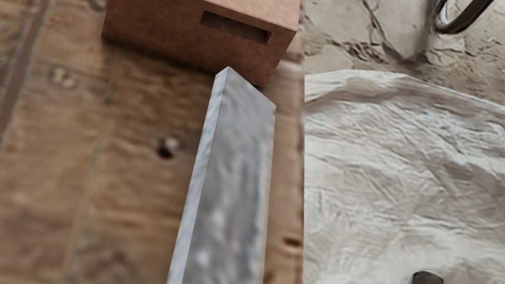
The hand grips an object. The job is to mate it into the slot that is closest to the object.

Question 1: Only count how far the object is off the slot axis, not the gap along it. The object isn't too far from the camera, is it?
Yes, it is.
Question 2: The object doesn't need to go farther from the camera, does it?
No, it doesn't.
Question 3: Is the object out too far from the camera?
Yes
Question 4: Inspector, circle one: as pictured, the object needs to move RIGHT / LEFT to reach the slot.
Left
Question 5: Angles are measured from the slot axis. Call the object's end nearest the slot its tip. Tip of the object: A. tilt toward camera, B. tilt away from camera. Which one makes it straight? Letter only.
A
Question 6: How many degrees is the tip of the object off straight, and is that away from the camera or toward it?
10°, away from the camera
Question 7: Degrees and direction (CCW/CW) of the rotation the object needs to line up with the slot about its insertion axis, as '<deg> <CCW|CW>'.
27 CCW
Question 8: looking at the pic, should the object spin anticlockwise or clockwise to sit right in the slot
anticlockwise
